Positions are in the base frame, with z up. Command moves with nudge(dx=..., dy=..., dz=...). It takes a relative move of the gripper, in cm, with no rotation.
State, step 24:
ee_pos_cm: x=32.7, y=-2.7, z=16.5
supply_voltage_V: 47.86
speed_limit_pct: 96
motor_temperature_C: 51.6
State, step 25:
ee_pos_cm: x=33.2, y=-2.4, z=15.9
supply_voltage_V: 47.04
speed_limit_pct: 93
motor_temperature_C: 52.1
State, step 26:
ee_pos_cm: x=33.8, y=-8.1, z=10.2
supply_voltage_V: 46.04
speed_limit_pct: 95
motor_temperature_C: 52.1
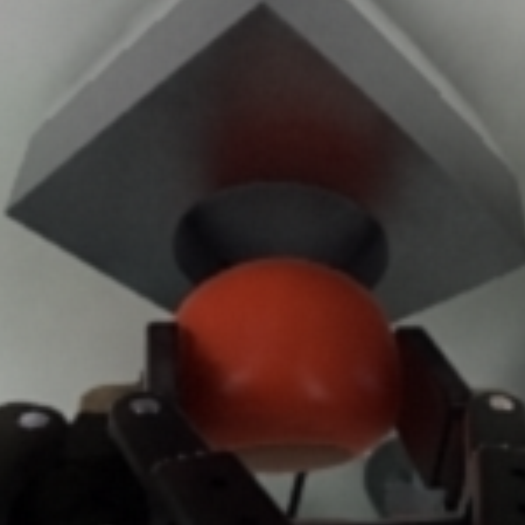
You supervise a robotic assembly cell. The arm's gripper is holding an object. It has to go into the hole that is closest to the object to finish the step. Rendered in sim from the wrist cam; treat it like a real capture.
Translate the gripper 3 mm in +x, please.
nudge(dx=0.3, dy=0.0, dz=0.0)
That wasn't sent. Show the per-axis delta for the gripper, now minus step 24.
x=1.1, y=-5.4, z=-6.3
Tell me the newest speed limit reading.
95%
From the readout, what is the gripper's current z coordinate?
10.2
